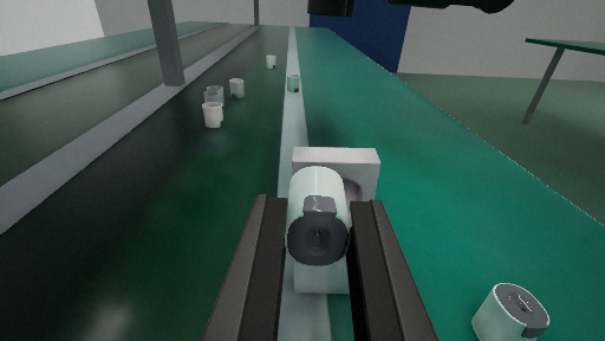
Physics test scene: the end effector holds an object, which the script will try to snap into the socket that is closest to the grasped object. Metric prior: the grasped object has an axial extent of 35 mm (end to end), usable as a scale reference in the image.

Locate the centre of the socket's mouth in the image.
(337, 199)

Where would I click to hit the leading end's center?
(315, 192)

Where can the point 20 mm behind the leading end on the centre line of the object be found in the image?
(316, 217)

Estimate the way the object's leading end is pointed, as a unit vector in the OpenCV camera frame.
[0.03, -0.48, 0.88]

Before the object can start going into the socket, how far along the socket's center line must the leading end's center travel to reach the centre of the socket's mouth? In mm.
15 mm

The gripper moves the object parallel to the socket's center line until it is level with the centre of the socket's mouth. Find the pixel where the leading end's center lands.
(315, 176)

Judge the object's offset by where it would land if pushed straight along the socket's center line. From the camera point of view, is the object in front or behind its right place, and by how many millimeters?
In front, 17 mm

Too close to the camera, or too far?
Too close.

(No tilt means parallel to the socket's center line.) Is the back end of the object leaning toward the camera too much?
Yes

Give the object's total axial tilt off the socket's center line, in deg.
3
